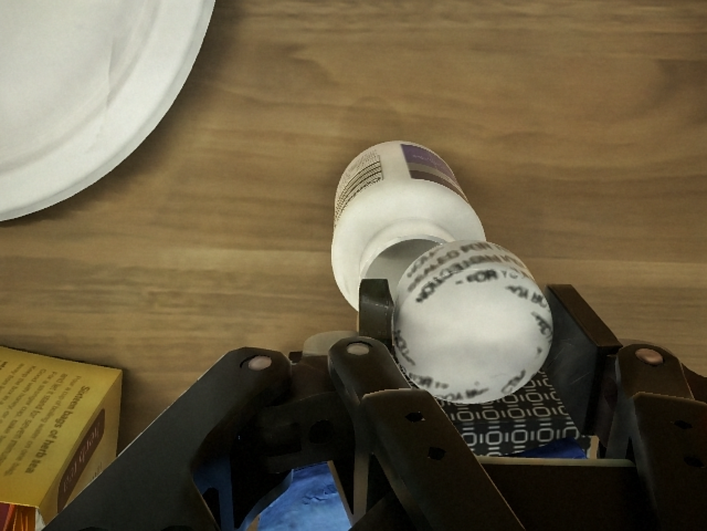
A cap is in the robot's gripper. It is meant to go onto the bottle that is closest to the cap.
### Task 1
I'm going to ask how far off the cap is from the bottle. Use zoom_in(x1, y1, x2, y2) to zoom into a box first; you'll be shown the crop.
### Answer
zoom_in(347, 160, 707, 520)
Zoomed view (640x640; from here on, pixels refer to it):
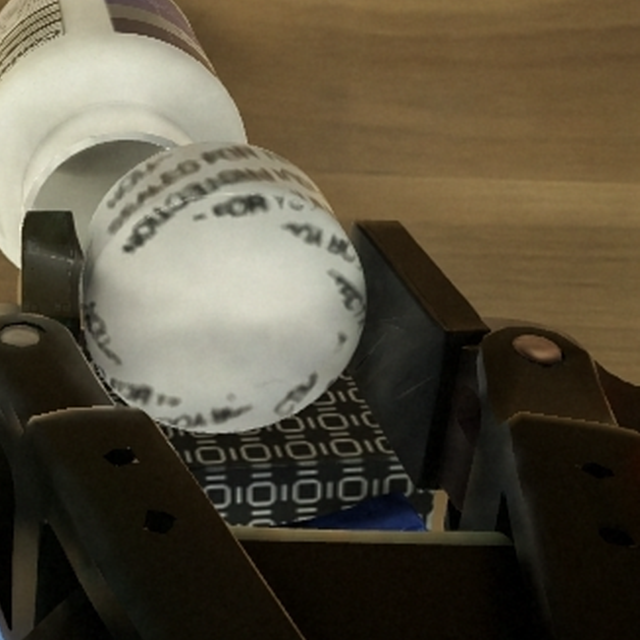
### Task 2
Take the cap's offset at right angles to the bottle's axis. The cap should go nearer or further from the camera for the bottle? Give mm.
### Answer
Nearer, 6.7 mm.
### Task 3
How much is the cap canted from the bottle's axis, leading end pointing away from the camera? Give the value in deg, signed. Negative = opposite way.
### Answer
-3
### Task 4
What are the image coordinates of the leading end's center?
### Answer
(209, 256)
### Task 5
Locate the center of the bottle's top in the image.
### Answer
(123, 228)
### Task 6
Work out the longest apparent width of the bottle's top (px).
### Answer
207 px
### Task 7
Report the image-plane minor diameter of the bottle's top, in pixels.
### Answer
187 px
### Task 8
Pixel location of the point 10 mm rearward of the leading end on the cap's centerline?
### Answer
(220, 291)
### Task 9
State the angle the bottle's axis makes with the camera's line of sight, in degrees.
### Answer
25°
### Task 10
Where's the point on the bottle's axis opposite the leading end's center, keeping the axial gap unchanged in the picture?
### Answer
(125, 237)
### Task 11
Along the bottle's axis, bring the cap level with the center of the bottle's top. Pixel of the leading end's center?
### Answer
(206, 247)
